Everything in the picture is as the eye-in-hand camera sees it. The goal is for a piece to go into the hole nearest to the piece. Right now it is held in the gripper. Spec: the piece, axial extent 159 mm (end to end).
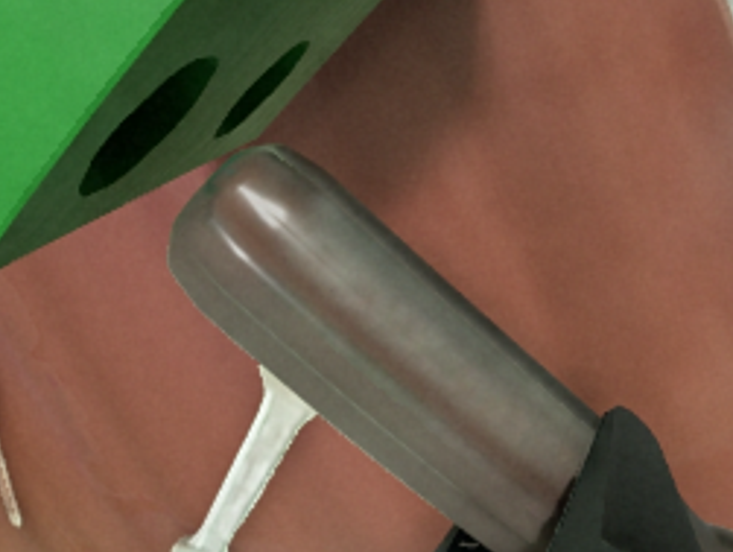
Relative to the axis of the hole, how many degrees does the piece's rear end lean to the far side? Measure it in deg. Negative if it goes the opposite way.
-1
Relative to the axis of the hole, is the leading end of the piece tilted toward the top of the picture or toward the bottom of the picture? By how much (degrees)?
1 degree down
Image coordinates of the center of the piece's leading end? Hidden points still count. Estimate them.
(206, 187)
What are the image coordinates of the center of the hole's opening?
(149, 126)
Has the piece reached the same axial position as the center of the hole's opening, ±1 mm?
no
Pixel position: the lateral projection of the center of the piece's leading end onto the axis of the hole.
(209, 185)
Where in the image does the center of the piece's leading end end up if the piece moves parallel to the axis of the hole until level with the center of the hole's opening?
(146, 128)
